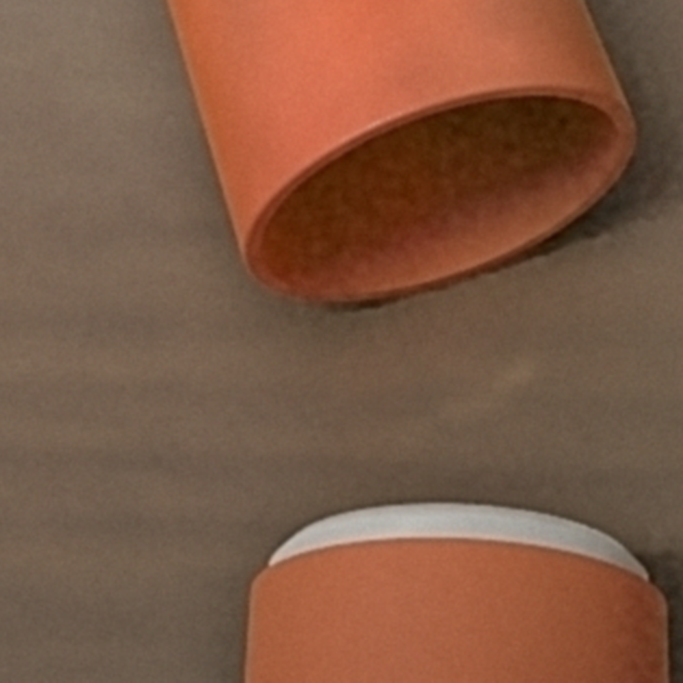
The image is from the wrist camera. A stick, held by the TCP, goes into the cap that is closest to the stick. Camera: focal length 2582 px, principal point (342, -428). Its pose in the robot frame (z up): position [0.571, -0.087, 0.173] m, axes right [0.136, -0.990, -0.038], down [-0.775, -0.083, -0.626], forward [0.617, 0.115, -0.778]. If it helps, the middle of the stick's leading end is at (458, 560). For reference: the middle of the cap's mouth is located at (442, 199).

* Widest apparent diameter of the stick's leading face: 378 px
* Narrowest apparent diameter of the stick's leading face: 117 px
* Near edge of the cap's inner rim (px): (418, 118)
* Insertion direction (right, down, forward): [-0.29, -0.74, 0.61]
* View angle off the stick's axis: 73.2 degrees
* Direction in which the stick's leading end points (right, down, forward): [0.05, -0.79, 0.61]
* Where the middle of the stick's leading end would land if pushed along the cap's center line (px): (348, 225)
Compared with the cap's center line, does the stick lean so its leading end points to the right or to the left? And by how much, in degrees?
Right, 19.7 degrees
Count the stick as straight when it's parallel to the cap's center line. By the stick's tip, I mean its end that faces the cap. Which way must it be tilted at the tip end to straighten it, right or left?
left
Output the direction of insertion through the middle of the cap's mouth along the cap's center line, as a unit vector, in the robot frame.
[0.91, 0.42, 0.00]
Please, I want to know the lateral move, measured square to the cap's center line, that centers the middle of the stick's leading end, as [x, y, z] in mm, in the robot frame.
[2.7, -5.9, -0.3]
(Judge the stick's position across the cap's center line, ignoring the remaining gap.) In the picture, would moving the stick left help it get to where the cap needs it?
No
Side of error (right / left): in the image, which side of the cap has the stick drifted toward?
Left
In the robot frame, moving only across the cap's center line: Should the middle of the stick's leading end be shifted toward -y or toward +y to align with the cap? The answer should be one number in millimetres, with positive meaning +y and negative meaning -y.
-5.9
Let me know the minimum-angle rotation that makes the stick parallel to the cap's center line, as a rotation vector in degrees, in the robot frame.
[0, 1, 20]
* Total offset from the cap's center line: 6.5 mm
